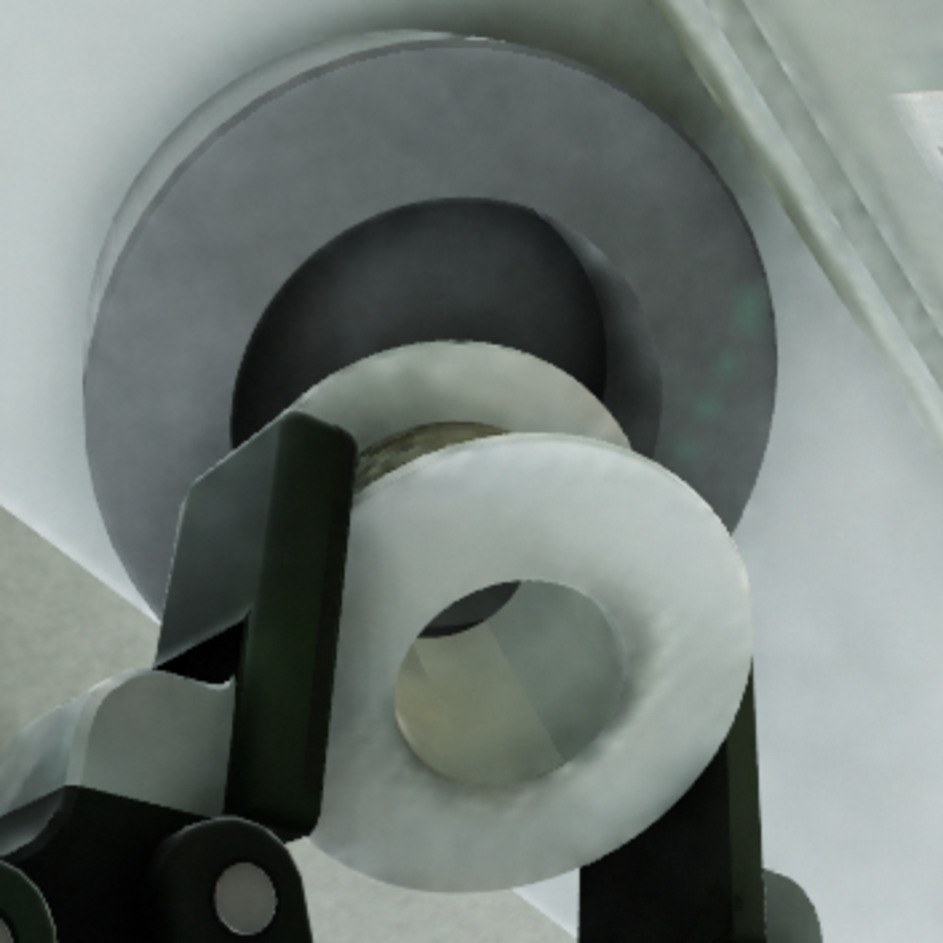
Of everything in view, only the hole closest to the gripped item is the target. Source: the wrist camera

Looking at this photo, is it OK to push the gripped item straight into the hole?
Not yet. Swing the gripped item's rear end 2 degrees up in the image, pivoting on its leading end. Shift the gripped item 3.3 mm right and 13.5 mm up in the image. Then slide it straight in.
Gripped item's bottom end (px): (438, 552)
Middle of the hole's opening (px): (455, 427)
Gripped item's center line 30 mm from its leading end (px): (509, 682)
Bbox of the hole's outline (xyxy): [230, 197, 660, 625]
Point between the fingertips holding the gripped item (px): (488, 532)
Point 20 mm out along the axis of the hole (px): (503, 486)
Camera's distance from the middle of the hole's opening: 15.1 cm
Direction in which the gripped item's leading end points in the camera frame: [-0.25, -0.46, 0.85]
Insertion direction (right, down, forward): [-0.26, -0.43, 0.86]
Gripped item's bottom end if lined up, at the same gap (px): (465, 440)
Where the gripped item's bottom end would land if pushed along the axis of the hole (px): (429, 537)
